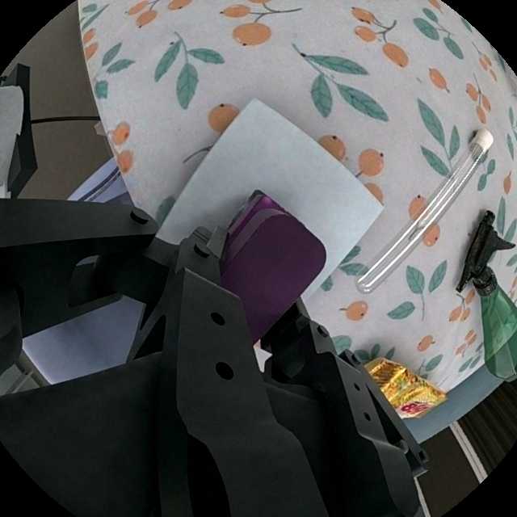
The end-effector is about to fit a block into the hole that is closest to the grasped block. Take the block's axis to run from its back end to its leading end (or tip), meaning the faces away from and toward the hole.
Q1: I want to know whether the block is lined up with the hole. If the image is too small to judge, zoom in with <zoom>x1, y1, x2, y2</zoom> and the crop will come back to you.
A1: <zoom>130, 90, 380, 340</zoom>
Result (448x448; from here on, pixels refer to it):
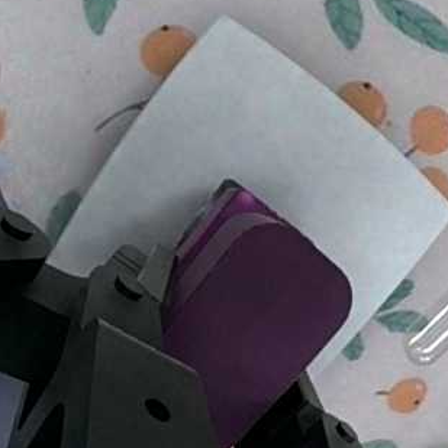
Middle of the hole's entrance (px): (208,294)
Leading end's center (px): (206,306)
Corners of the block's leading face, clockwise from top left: (230,184), (315,254), (186,408), (101,355)
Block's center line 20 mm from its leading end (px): (212,331)
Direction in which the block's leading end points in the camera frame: [-0.13, -0.31, 0.94]
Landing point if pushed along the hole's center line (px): (207,296)
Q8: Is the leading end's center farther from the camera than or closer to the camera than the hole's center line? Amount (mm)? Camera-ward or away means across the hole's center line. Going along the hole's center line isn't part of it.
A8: 1 mm farther
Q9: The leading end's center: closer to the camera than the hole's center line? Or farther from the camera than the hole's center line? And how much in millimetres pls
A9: 1 mm farther
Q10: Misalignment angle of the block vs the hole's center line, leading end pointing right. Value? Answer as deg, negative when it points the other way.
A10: -7
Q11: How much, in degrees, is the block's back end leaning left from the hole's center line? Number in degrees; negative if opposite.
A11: -7
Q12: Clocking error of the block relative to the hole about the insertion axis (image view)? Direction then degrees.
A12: CW 2 deg
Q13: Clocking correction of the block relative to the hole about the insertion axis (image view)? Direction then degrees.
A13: CCW 2 deg
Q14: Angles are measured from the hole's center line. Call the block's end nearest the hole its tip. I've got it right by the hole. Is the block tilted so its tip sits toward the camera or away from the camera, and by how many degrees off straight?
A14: Tip away from the camera, 2°
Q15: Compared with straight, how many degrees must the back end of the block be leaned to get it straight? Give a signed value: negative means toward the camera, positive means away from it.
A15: +2°
